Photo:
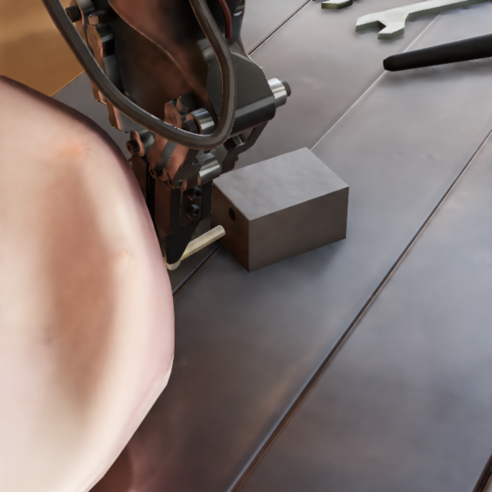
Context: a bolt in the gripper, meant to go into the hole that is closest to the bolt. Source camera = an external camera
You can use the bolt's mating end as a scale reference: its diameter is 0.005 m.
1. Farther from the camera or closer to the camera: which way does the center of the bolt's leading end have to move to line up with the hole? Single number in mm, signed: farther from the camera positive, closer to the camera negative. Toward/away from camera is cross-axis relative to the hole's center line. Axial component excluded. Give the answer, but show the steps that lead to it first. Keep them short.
Leading end at [222, 229], hole at [232, 214]
Gap along the axis ≈ 7.5 mm
Pushed straight in, it lands at [237, 224]
Its miss has a component of 1.6 px closer to the camera
Scale that way ≈ 0.88 px/mm
Offset = 1.6 / 0.88 = 1.8 mm
So: 1.8
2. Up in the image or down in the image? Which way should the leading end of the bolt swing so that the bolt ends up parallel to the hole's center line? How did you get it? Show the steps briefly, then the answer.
Leading end at [222, 229]
20 mm back along its center line: [184, 251]
If it were straight, that would be at [181, 243]
The difference has a component of 8.5 px down in the image
At about 2.33 px/mm, that's 8.5 / 2.33 = 3.6 mm
Its rear end leans asin(3.6 / 20) = 10° that way, so its leading end points up in the image
So: down
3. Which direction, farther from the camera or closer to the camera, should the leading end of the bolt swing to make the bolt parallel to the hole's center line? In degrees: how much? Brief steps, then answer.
Leading end at [222, 229]
20 mm back along its center line: [184, 251]
If it were straight, that would be at [181, 243]
The difference has a component of 0.0 px farther from the camera
At about 0.79 px/mm, that's 0.0 / 0.79 = 0.0 mm
Its rear end leans asin(0.0 / 20) = 0° that way
So: 0°
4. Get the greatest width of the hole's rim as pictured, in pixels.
14
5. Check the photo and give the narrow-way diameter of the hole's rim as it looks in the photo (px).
5
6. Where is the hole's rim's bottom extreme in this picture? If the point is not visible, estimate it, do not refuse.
[234, 221]
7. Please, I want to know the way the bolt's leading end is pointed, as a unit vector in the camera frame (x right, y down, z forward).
[0.80, -0.47, 0.38]
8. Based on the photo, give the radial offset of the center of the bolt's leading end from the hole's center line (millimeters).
5.4
